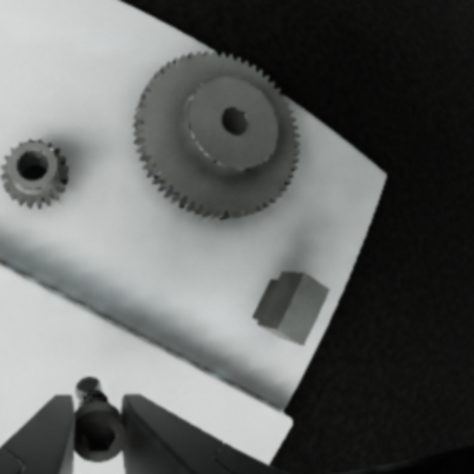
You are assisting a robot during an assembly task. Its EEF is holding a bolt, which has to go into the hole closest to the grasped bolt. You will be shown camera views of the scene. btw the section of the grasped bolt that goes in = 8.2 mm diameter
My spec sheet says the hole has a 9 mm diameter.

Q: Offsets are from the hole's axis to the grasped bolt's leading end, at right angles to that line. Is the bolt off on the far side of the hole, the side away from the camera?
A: No
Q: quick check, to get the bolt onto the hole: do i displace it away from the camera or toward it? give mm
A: away from the camera, 1.9 mm
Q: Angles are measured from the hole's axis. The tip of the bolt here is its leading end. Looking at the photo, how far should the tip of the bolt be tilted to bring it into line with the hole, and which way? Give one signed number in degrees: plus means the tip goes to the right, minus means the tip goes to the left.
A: -2°
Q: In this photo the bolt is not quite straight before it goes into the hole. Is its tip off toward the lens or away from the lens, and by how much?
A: Away from the lens, 2°
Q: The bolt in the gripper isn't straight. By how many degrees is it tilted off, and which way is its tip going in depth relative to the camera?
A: 2°, tip away from the camera
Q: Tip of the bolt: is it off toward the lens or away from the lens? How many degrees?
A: Away from the lens, 2°
